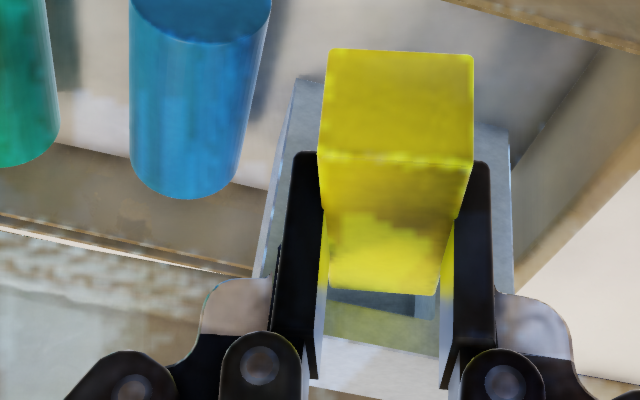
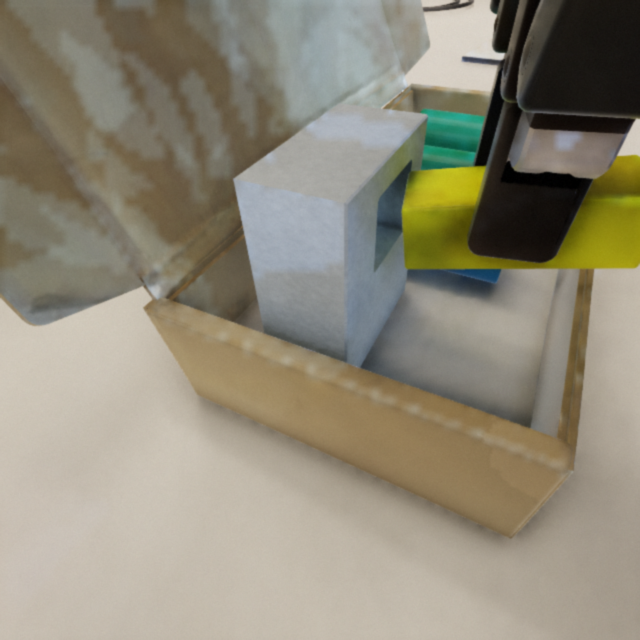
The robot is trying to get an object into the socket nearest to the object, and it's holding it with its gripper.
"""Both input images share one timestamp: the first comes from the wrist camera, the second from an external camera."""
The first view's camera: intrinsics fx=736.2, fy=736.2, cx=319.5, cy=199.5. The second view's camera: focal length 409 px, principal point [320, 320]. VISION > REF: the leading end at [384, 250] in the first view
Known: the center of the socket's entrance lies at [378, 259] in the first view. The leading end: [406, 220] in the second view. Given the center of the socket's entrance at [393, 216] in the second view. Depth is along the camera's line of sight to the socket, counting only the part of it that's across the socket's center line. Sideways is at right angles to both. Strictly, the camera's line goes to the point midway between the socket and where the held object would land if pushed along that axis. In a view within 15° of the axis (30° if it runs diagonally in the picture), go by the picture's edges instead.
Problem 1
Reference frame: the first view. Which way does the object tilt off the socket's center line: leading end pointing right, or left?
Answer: right

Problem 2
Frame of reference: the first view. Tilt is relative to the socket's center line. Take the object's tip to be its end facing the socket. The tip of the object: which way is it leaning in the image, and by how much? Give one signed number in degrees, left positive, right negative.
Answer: -10°
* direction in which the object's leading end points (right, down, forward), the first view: [0.04, 0.44, 0.90]

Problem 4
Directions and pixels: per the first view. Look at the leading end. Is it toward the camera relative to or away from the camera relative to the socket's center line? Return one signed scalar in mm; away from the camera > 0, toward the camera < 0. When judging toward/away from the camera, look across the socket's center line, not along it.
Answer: +0.2
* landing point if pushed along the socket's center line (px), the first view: [378, 258]
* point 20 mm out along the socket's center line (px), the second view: [457, 230]
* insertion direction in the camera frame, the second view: [-0.88, -0.30, 0.36]
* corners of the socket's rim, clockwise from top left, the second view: [412, 157], [404, 229], [373, 274], [378, 199]

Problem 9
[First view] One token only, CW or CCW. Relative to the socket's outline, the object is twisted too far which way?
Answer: CCW
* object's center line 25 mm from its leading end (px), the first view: [388, 202]

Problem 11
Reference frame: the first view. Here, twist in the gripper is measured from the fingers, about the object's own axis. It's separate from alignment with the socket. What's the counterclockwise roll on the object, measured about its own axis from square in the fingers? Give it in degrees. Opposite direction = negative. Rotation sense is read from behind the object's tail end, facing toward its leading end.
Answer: 0
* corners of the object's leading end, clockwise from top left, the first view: [336, 205], [437, 212], [434, 297], [328, 289]
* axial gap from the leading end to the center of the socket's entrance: 4.4 mm

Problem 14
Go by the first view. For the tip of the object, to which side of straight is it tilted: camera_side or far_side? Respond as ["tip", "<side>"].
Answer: ["tip", "far_side"]

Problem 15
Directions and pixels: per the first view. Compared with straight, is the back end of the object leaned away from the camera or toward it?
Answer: Toward the camera
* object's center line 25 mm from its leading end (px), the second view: [494, 216]
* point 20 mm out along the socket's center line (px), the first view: [405, 216]
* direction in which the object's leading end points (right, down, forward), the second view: [-0.95, -0.03, 0.30]
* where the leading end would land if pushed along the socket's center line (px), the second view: [392, 217]

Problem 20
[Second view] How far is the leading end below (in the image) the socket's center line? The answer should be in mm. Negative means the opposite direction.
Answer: +0.2
